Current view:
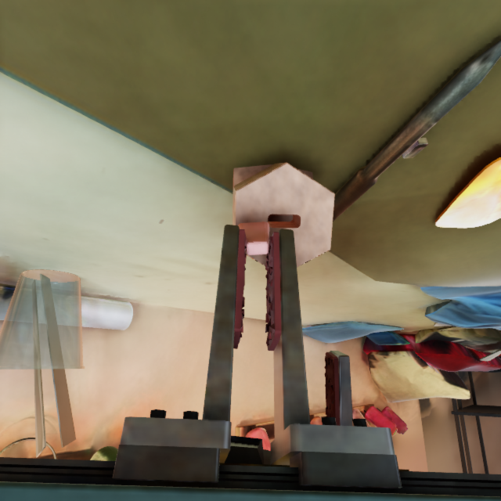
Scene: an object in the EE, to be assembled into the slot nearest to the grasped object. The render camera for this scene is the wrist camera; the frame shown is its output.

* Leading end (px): (253, 227)
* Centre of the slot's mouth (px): (284, 221)
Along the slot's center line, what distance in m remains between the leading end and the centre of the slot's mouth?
Unclear from nearly end-on: probably 0.0000 to 0.0090 m. A side view would settle it.
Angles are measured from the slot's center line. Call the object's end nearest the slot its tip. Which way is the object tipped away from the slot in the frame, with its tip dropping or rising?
rising
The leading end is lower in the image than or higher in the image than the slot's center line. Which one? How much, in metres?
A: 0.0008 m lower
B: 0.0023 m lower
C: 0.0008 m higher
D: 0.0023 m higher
B
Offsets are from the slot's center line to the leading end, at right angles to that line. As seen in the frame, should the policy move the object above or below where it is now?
Above
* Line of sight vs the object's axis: 13.5 deg
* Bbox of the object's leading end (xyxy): [238, 221, 269, 233]
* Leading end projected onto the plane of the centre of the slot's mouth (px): (253, 226)
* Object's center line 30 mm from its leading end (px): (257, 246)
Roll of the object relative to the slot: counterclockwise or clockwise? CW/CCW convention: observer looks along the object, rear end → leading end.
Counterclockwise
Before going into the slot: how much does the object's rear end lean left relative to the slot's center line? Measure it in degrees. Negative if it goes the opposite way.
1.5
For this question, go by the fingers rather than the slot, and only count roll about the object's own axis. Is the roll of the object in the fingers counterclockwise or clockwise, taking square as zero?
Counterclockwise
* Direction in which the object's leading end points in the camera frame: [-0.03, -0.29, 0.96]
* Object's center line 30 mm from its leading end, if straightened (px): (259, 239)
